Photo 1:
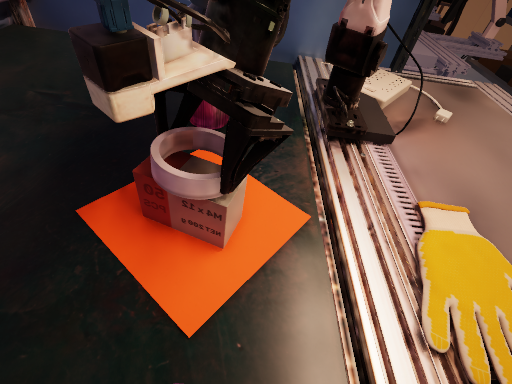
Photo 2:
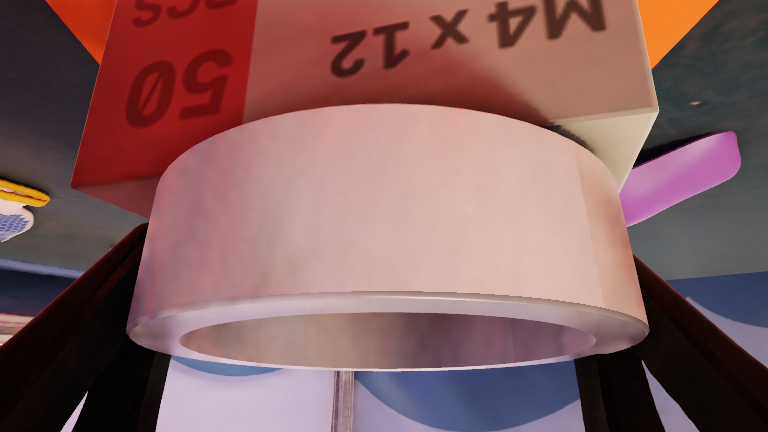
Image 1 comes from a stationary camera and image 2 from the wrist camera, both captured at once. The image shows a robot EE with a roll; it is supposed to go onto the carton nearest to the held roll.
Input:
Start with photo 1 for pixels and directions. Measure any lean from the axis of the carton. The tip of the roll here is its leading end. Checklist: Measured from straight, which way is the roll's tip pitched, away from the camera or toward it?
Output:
The tip is pitched 2.7° toward the camera.

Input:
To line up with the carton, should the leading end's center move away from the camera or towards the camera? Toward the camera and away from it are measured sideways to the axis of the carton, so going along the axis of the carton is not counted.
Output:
Away

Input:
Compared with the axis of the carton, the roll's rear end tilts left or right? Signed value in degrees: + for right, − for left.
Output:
4.0

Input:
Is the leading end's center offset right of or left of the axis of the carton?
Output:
Right

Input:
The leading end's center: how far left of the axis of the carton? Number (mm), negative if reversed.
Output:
-5.6
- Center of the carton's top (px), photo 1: (191, 172)
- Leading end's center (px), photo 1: (197, 169)
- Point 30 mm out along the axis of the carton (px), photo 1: (190, 148)
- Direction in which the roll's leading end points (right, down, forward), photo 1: [-0.19, 0.73, 0.65]
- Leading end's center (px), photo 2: (386, 231)
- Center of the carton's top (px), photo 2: (360, 208)
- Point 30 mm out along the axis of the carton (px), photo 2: (355, 353)
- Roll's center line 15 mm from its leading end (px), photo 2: (386, 303)
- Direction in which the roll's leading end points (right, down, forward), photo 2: [0.00, -0.92, 0.40]
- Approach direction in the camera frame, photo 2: [0.01, -0.95, 0.32]
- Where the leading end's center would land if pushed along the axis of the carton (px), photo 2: (386, 205)
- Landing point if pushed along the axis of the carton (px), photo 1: (197, 174)

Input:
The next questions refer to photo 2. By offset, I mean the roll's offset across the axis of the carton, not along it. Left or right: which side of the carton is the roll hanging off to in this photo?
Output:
right

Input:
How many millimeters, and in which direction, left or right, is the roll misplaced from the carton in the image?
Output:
5.7 mm, right
